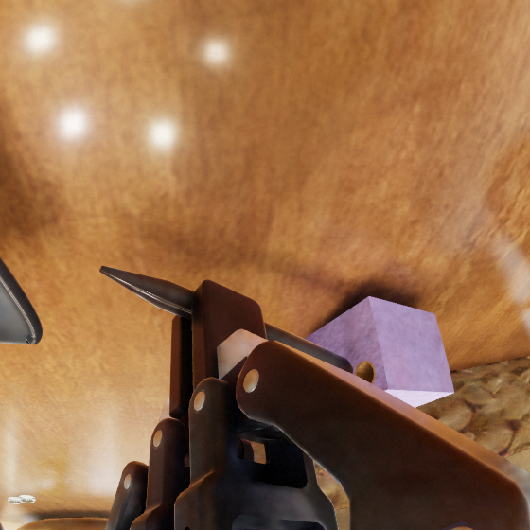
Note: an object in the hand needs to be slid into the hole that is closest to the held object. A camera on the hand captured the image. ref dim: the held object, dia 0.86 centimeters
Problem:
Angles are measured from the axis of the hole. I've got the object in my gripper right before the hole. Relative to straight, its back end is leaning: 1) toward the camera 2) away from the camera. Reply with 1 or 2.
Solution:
1
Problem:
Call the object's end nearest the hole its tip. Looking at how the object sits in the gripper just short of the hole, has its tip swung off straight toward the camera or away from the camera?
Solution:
Its tip has swung 3° away from the camera.
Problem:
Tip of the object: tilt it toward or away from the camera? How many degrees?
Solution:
Toward, 3°
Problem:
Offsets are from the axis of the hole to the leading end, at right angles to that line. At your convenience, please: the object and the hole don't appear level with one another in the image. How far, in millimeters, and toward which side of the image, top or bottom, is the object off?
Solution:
Toward the top, 1.0 mm
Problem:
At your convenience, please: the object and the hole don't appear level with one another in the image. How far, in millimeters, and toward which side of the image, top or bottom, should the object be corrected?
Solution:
Toward the bottom, 1.0 mm
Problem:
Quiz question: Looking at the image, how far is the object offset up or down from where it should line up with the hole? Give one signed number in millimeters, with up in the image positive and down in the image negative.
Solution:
+1.0 mm
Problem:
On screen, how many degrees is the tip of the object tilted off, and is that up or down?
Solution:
12°, down
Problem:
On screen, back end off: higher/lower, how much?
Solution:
Higher, 12°
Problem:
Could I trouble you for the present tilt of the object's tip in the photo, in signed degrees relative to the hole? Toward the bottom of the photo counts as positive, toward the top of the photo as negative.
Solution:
+12°
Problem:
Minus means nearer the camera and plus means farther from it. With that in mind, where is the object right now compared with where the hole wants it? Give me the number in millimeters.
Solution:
+6.9 mm
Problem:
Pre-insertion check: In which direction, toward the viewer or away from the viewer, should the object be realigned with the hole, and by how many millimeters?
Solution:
Toward the viewer, 6.9 mm
